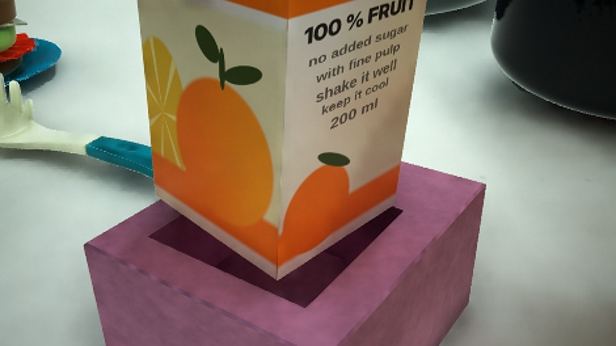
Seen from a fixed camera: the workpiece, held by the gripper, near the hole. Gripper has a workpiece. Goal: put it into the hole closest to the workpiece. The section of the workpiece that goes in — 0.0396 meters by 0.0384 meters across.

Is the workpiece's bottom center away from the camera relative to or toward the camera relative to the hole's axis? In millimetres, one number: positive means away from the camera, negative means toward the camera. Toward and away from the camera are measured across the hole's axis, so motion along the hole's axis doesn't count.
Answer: 5.0
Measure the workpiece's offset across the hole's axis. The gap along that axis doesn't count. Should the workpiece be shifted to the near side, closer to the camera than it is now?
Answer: Yes
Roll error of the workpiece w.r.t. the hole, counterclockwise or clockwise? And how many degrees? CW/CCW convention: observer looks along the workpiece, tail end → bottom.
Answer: clockwise, 9°
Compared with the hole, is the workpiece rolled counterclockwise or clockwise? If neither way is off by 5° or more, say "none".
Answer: clockwise
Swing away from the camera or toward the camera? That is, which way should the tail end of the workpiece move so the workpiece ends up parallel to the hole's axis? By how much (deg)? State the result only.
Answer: away, 3°
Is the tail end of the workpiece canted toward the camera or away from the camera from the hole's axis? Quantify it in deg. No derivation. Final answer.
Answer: toward, 3°
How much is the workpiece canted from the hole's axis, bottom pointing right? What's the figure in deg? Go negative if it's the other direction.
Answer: -4
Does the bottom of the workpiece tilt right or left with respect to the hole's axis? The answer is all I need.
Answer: left
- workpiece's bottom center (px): x=275, y=199
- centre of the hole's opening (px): x=279, y=222
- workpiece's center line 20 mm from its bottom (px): x=278, y=119
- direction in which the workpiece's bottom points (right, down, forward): [-0.03, 0.84, 0.54]
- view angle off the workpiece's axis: 56°
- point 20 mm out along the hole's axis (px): x=275, y=140
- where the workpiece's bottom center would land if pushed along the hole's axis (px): x=276, y=211
